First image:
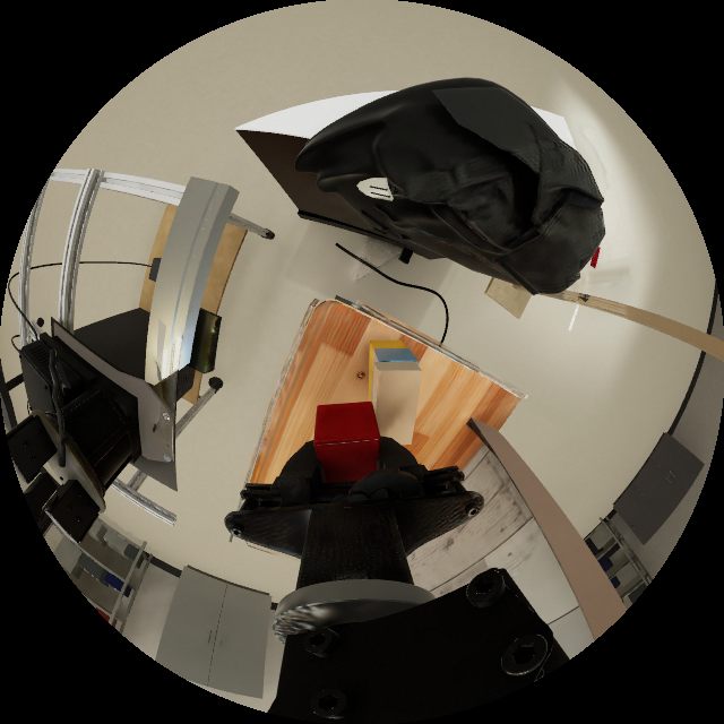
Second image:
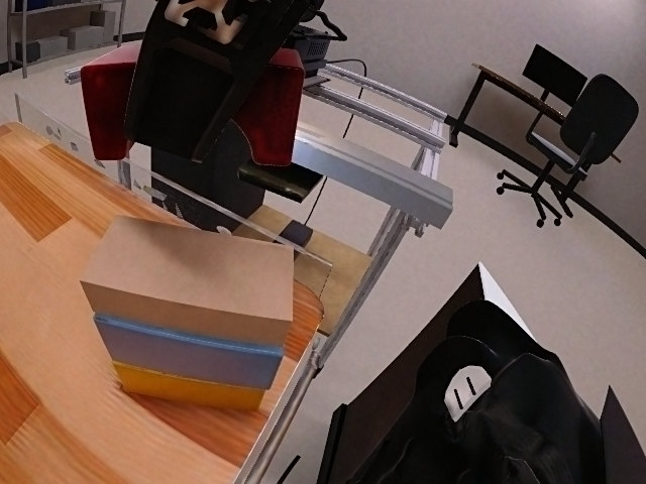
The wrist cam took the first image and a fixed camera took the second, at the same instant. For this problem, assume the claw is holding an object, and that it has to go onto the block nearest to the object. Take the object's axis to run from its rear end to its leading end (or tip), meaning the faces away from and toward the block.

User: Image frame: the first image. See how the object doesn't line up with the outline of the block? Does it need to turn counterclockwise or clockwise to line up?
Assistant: clockwise
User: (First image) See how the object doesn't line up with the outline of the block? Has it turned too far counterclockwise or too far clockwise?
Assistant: counterclockwise
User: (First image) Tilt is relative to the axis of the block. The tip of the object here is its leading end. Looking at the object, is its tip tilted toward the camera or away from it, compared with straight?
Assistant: toward
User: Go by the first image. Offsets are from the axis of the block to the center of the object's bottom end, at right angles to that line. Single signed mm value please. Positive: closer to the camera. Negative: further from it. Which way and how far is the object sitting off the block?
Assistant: -1
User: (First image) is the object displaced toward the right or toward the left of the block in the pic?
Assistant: toward the left
